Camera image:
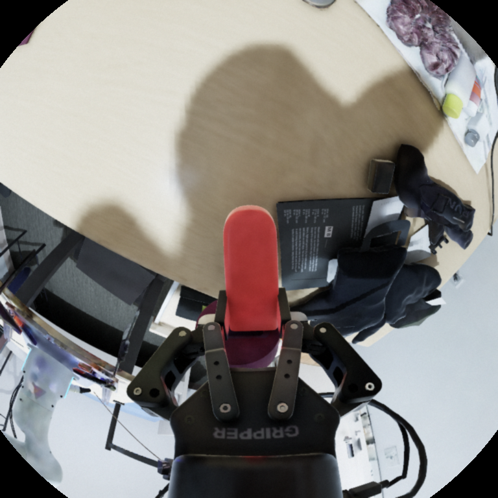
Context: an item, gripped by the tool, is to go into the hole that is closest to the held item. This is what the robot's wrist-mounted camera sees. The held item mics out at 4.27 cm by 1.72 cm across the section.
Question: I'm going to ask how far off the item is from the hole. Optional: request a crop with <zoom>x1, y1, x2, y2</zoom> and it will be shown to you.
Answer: <zoom>130, 180, 350, 400</zoom>
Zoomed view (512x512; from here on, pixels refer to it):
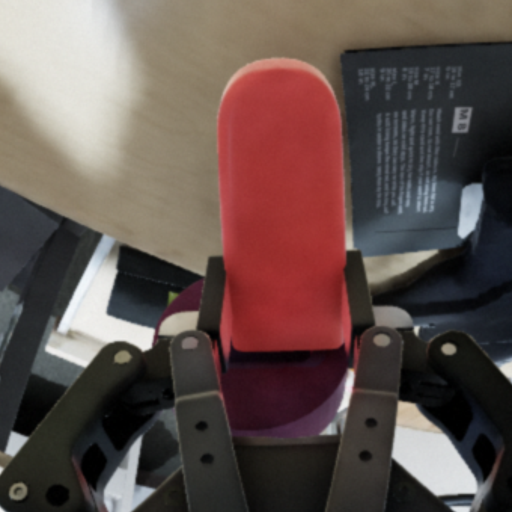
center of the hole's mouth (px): (250, 338)
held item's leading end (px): (287, 334)
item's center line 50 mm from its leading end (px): (284, 232)
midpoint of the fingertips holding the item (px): (285, 272)
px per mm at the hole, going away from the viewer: 2.1
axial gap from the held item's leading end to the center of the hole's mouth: 1.7 mm
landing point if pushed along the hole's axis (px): (287, 337)
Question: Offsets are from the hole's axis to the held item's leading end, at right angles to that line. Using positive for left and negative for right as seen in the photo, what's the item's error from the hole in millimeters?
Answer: -14.5 mm
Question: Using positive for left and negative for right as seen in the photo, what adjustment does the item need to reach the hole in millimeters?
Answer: +14.5 mm
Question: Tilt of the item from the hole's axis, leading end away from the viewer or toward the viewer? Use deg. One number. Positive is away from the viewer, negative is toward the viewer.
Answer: -6.8
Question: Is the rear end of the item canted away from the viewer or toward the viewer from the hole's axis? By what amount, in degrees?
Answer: away, 6.8 degrees
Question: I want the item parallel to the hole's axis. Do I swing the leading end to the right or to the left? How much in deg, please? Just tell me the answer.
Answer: 0.0 degrees
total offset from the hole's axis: 14.5 mm
